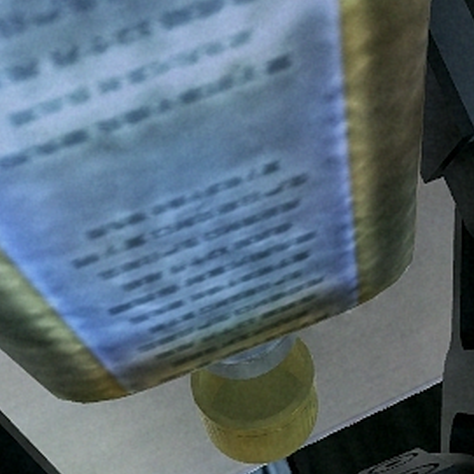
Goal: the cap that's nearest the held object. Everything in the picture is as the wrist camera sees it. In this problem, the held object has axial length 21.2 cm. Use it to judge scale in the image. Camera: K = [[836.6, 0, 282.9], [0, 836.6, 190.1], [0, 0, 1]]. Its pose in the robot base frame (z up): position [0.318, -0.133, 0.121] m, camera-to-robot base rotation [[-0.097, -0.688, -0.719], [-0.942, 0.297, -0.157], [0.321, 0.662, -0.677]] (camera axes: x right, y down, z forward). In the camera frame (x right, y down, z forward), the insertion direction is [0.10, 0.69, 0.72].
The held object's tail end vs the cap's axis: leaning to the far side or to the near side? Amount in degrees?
Near side, 12 degrees
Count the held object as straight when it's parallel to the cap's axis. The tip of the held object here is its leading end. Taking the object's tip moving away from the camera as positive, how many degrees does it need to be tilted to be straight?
-12°
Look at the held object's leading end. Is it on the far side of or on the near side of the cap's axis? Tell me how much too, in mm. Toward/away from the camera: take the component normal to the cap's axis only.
Near side, 2.8 mm
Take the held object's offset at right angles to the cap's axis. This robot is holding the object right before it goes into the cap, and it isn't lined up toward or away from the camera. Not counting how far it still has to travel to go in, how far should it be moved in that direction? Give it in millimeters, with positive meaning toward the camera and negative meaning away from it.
-2.8 mm
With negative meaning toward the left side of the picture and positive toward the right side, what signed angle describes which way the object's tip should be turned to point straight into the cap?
-4°
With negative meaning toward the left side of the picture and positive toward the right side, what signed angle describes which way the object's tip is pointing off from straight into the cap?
+4°
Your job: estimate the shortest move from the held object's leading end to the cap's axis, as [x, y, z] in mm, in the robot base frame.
[0.0, 0.0, -2.8]
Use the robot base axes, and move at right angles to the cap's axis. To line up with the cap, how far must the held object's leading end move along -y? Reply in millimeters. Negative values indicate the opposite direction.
0.0
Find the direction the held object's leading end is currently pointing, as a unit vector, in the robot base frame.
[-0.98, -0.08, -0.20]
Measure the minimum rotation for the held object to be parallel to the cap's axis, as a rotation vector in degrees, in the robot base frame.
[0, 12, -5]
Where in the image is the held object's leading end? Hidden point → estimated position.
(242, 324)
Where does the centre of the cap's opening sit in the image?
(252, 372)
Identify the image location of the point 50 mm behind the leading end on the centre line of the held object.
(197, 213)
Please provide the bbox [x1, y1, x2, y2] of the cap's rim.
[200, 328, 304, 421]
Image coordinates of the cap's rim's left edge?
(199, 385)
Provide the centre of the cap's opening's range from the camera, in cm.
20.9 cm
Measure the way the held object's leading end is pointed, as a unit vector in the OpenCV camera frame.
[0.11, 0.51, 0.85]
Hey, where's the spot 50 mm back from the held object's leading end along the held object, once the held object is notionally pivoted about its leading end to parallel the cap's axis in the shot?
(204, 162)
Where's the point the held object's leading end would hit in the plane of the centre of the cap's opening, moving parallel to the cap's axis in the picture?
(255, 382)
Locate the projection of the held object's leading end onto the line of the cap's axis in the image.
(238, 314)
